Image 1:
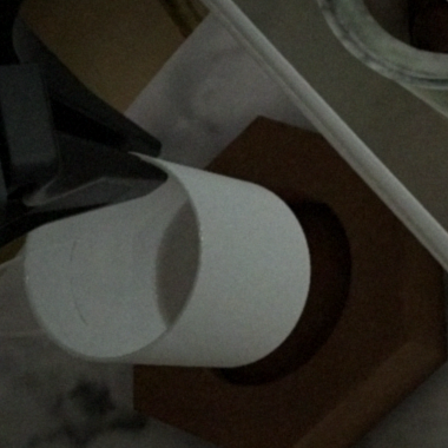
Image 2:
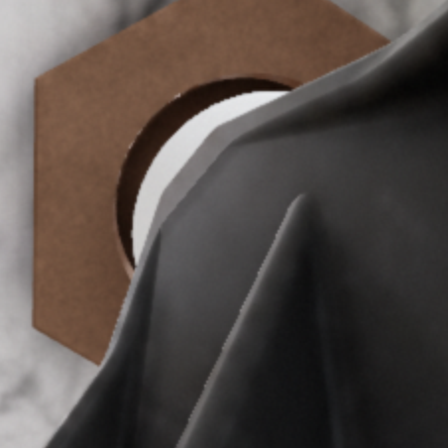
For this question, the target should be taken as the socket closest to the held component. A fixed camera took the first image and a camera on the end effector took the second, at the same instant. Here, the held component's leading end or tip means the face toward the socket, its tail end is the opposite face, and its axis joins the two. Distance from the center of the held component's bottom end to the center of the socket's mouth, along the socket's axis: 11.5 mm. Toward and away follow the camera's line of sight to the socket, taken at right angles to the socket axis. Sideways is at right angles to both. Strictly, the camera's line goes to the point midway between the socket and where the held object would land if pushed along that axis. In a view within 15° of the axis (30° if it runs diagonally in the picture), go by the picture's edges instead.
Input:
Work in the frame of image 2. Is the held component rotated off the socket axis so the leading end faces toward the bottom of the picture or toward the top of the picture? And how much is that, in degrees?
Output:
7° up
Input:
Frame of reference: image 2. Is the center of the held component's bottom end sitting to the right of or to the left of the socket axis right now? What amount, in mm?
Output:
0 mm
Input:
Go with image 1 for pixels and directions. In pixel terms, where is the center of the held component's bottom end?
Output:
[233, 274]
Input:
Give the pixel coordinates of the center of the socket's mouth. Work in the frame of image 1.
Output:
[262, 285]
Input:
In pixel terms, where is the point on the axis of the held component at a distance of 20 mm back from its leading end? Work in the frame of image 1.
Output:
[184, 267]
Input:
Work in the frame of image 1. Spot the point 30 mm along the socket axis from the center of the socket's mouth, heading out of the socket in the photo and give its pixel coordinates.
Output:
[188, 246]
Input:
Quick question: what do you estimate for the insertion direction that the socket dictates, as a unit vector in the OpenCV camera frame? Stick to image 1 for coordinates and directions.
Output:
[0.53, 0.31, 0.79]
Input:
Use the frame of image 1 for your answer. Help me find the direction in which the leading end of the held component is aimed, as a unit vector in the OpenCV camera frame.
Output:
[0.50, 0.09, 0.86]
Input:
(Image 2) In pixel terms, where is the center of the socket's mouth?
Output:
[249, 212]
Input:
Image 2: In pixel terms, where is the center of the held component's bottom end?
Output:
[261, 224]
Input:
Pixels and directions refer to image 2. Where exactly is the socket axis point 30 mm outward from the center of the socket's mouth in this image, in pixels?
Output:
[279, 236]
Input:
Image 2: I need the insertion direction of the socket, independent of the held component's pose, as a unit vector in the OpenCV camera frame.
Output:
[-0.03, -0.12, 0.99]
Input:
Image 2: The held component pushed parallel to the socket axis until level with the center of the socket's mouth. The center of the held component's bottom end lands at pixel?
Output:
[251, 216]
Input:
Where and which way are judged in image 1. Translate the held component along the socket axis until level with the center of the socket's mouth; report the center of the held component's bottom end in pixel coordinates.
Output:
[261, 288]
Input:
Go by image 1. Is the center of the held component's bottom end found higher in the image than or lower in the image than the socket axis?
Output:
Lower
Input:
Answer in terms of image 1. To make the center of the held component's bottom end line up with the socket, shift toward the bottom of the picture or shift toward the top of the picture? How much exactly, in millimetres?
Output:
1 mm up
